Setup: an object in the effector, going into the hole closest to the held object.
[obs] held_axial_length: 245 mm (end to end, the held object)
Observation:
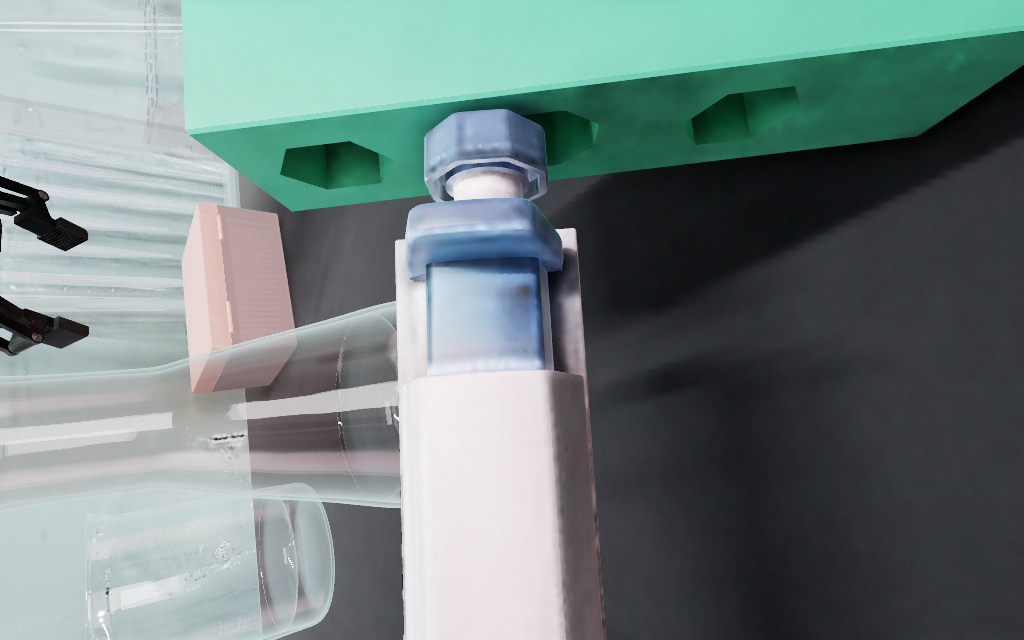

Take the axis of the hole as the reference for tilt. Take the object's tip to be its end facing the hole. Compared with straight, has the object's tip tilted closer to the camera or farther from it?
Farther from the camera.
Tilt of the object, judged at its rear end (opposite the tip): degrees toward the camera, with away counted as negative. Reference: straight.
4°
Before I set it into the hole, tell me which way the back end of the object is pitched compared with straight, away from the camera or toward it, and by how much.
Toward the camera by 4°
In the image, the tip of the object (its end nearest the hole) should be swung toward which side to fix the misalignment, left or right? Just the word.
left
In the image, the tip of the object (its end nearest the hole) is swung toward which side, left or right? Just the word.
right
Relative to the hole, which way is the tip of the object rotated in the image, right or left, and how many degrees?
Right, 3 degrees
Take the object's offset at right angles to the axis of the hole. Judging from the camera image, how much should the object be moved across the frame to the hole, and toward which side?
8 mm toward the right
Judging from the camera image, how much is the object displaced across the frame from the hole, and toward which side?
8 mm toward the left
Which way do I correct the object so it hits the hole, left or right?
right
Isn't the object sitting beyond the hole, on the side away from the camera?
No
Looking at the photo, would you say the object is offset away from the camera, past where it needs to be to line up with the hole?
No
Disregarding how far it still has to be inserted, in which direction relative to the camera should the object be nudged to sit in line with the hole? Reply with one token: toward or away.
away
